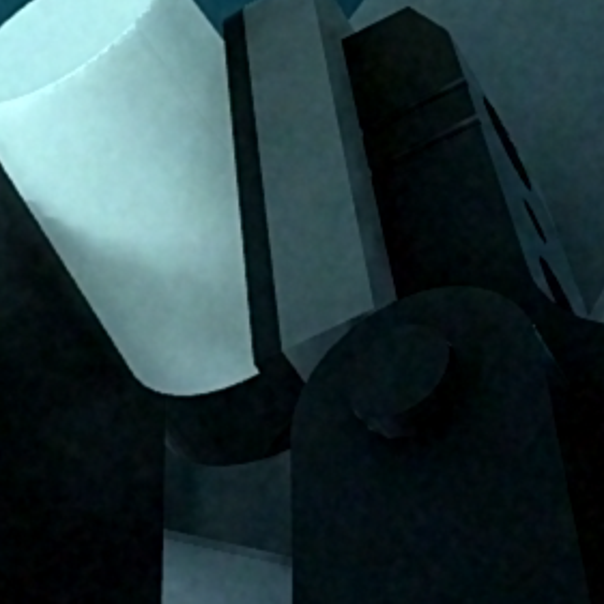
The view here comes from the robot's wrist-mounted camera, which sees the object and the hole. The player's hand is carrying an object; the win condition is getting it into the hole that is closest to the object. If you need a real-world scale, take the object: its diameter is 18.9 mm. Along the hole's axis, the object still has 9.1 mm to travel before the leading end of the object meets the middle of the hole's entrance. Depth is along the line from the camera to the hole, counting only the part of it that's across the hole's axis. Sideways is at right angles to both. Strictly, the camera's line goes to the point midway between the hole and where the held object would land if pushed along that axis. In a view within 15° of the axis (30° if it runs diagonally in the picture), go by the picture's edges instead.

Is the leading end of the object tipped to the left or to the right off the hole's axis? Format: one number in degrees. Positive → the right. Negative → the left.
0

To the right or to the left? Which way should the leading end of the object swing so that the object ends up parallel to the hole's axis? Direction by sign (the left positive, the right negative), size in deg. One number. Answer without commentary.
0

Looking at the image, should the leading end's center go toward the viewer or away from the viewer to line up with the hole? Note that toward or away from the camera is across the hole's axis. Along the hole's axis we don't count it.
Away

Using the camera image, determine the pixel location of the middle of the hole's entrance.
(281, 345)

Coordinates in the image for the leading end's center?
(245, 293)

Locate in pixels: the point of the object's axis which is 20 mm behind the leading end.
(96, 77)

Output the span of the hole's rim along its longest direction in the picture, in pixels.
300 px

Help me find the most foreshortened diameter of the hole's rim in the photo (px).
172 px

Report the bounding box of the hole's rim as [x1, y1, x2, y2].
[153, 239, 414, 466]

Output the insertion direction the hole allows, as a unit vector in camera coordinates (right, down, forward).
[0.49, 0.80, 0.36]

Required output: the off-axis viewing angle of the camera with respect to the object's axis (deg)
58°

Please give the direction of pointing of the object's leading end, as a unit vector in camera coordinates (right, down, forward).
[0.49, 0.79, 0.35]

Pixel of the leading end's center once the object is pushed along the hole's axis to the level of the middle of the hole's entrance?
(306, 383)

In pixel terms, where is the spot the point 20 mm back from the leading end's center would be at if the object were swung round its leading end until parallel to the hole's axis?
(97, 77)
